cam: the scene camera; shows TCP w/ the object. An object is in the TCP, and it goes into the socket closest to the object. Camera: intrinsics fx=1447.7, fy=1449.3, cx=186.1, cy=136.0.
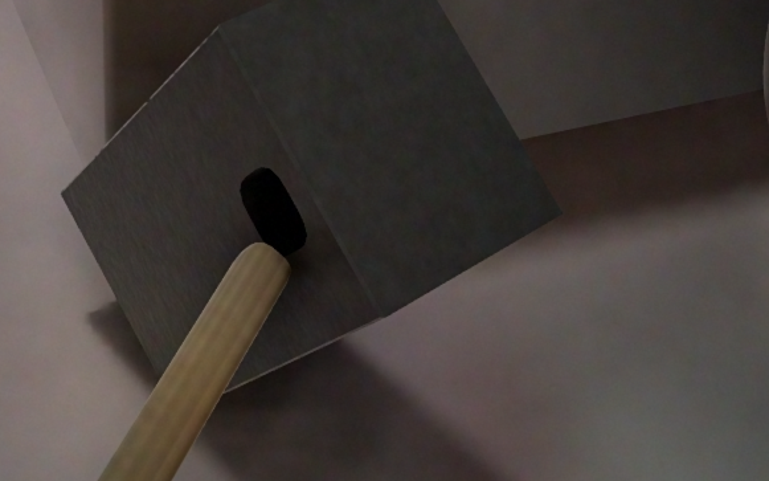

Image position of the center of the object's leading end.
(268, 258)
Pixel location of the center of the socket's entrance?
(272, 212)
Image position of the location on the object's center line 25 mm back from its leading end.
(185, 396)
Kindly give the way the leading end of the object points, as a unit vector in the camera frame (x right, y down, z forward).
[0.44, -0.62, 0.65]
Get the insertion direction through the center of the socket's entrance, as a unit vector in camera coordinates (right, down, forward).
[0.80, -0.37, 0.48]
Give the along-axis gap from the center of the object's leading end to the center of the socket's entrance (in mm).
2 mm
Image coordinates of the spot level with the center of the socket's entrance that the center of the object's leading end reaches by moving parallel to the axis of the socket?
(281, 251)
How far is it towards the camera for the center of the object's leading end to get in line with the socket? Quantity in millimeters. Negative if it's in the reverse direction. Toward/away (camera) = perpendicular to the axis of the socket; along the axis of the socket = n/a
3
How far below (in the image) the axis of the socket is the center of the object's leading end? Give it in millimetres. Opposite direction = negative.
5
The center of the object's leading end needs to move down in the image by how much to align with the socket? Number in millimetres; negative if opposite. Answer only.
-5
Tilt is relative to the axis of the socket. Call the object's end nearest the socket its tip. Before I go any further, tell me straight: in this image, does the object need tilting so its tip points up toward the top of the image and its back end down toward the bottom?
No
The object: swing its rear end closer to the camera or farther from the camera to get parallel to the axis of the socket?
farther
